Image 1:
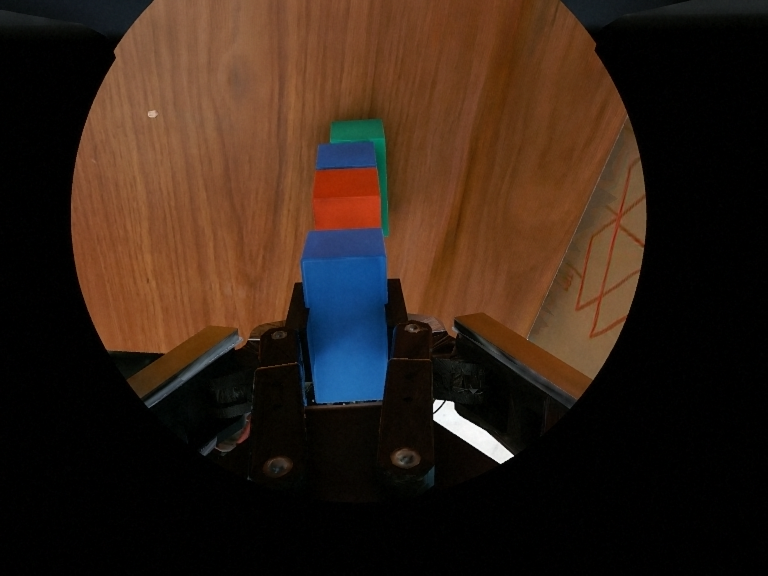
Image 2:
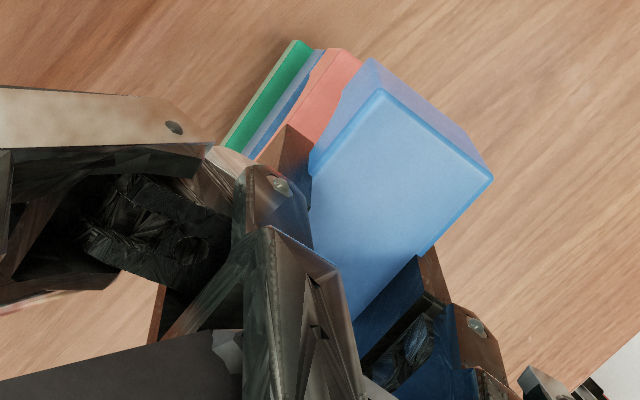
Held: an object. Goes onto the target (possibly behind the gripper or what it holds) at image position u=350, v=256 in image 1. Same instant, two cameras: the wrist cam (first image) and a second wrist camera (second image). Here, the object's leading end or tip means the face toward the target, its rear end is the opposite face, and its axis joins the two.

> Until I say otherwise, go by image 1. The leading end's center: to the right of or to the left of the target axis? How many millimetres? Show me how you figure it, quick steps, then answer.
Leading end at (349, 297), target at (350, 256)
Gap along the axis ≈ 29.9 mm
Pushed straight on, it lands at (349, 256)
Its miss has a component of 1.5 px to the left
Scale that way ≈ 2.19 px/mm
Offset = 1.5 / 2.19 = 0.7 mm
Answer: Left, 0.7 mm
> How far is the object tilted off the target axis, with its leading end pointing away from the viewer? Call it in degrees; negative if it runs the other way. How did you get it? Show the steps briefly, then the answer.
If it were straight, the object would be seen about 39° from end-on
It's seen about 27° from end-on
Its rear end leans 39 - 27 = 12° toward the viewer, so its leading end points away from the viewer
Answer: 12
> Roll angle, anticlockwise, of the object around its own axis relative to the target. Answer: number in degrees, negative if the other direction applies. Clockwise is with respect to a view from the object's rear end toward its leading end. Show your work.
Across its leading end, its midline runs from (314, 299) to (384, 296)
Matched to the target, that would run from (314, 299) to (384, 295)
So it's rolled about 0°
Answer: 0
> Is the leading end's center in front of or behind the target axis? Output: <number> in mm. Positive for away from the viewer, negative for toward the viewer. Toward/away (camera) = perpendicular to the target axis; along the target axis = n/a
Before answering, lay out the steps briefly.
Image 1: leading end at (349, 297), target at (350, 256)
Image 2: leading end at (336, 192), target at (319, 167)
Let g be the gap along the axis, d the offset away from image 1's camera, and s the offset to the right in image 1
s ≈ -0.7 mm
In image 1 it looks 16.9 mm out along the axis: 0.57 g + 0.82 d = 16.9
In image 2 it looks 0.0 mm across the axis (right is positive): 0.95 d - 0.3 s = 0.0
Solving: g = 30.0 mm, d = -0.2 mm
Answer: -0.2
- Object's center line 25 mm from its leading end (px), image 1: (349, 329)
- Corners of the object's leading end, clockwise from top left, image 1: (307, 229), (382, 226), (386, 357), (320, 360)
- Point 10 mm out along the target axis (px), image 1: (350, 269)
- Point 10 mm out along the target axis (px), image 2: (323, 173)
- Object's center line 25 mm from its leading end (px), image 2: (336, 239)
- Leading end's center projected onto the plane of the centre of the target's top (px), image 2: (320, 169)
